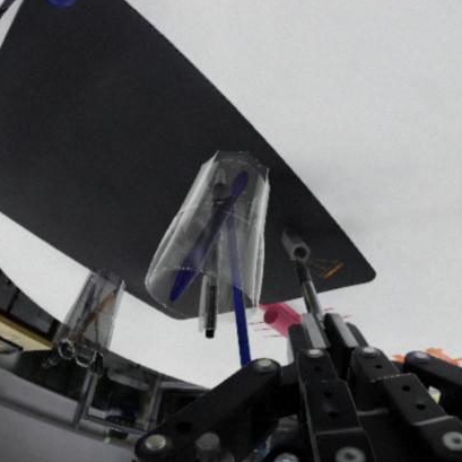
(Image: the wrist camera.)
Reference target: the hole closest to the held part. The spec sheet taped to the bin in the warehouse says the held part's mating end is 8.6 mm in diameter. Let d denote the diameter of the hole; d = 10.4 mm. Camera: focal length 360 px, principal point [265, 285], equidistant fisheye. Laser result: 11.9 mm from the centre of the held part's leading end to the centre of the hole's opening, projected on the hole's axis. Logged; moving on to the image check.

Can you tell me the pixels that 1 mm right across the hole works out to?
1.2
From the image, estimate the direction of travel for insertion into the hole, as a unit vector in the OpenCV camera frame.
[-0.07, -0.32, 0.94]
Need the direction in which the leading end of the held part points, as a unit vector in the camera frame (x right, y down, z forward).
[0.00, -0.33, 0.95]
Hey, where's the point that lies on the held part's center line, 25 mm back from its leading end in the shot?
[300, 266]
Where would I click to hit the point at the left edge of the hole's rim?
[294, 253]
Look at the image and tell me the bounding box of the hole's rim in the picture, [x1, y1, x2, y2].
[294, 246, 306, 259]
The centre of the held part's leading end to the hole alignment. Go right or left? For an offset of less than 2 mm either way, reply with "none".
right
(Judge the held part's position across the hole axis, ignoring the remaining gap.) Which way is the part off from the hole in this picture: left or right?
left
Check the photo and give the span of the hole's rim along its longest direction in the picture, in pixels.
13
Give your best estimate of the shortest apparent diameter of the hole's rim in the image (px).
12
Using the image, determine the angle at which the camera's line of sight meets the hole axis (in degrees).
17
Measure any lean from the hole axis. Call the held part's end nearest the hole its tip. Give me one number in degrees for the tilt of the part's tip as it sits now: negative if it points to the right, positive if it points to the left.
-4°
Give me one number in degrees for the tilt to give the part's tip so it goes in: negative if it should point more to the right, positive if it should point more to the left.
+4°
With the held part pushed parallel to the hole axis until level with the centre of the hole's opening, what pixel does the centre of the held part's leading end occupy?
[295, 254]
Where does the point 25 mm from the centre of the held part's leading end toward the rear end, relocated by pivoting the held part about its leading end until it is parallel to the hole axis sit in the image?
[302, 266]
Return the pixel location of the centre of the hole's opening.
[300, 252]
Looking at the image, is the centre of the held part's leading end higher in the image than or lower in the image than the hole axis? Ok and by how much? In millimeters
1.1 mm lower
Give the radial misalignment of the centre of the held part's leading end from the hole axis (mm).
4.5
